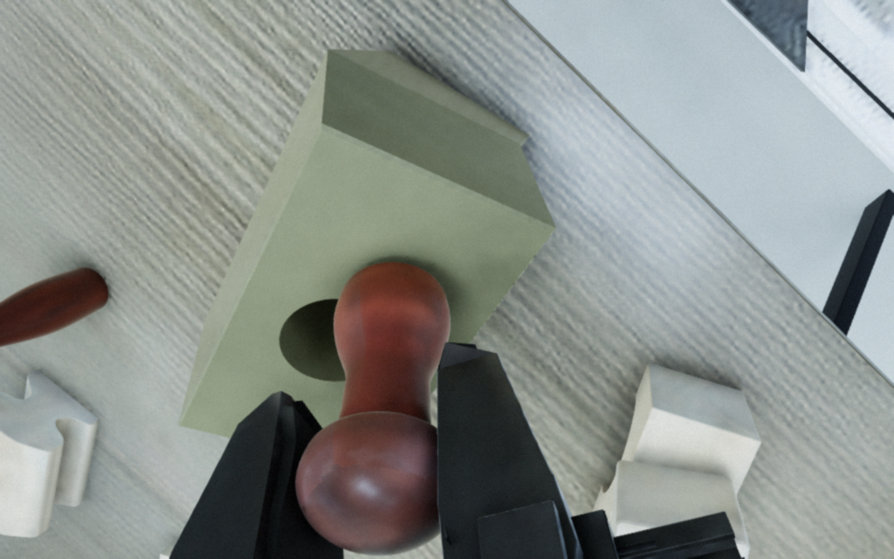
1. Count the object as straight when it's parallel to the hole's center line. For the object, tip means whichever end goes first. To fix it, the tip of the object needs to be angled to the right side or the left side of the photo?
It needs to be angled to the left side.

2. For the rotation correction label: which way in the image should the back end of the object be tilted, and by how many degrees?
Right, 5°

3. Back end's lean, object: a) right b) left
b

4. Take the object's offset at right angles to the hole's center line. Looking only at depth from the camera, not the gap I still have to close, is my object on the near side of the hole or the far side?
It's on the near side.

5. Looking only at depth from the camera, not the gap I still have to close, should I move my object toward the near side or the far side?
Toward the far side.

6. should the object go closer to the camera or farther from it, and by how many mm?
farther from the camera, 13 mm

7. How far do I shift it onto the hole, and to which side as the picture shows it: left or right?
13 mm to the left

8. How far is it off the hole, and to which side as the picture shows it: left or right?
13 mm to the right
